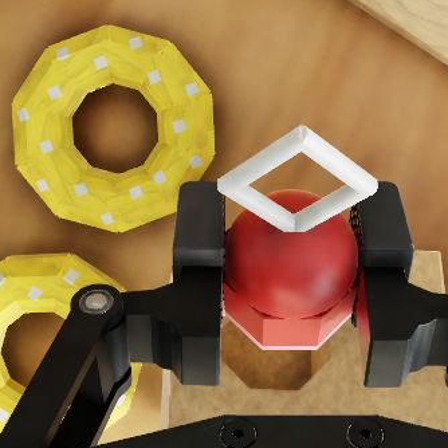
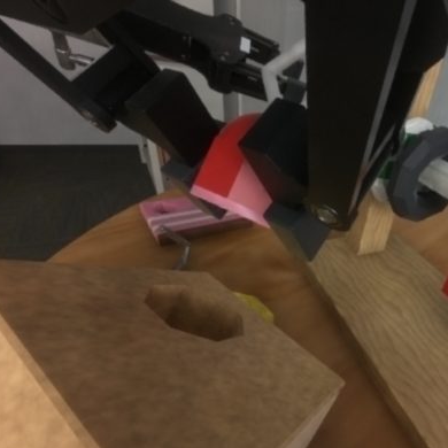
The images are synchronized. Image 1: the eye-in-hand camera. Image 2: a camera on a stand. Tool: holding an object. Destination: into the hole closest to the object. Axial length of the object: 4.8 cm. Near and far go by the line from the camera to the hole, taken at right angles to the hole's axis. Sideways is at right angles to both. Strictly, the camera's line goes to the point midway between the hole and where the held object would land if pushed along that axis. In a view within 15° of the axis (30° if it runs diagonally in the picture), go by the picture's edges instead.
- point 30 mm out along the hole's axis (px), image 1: [300, 268]
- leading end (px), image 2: [239, 215]
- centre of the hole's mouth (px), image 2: [199, 310]

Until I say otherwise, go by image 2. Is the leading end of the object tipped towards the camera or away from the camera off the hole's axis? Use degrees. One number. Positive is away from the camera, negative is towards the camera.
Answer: -6.0

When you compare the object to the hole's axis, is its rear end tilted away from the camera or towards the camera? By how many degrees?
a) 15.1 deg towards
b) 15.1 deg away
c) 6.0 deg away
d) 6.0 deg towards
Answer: c
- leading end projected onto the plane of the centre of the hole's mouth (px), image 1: [266, 343]

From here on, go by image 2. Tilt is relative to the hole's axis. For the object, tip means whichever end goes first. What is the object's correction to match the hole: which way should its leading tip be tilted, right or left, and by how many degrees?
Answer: Left, 4.7 degrees

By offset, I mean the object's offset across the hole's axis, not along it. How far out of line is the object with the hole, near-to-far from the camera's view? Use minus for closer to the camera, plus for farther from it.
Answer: -0.9 mm

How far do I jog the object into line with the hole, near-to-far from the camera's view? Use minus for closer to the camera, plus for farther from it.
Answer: +0.9 mm
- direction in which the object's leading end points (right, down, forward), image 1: [0.00, 0.56, 0.83]
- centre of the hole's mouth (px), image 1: [273, 332]
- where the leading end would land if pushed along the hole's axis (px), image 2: [188, 307]
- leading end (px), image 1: [287, 291]

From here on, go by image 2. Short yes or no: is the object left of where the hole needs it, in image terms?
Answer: Yes
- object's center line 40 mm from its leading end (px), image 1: [299, 166]
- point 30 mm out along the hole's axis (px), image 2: [259, 202]
